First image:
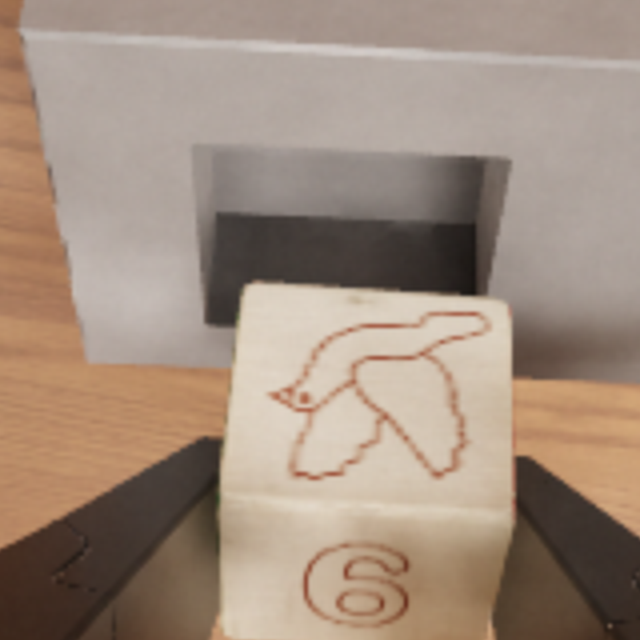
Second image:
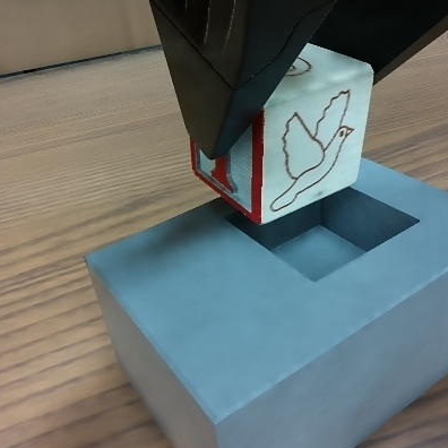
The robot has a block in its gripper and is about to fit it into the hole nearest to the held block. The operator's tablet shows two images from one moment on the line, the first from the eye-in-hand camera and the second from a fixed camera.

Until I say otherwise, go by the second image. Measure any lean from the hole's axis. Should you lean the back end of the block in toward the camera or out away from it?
away
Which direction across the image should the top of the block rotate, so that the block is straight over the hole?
Left
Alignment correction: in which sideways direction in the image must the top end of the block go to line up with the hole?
Left
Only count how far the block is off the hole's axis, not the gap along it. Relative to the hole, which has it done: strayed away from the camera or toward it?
away
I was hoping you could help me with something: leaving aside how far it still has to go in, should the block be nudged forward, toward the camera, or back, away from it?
forward
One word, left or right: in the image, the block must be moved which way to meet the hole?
right
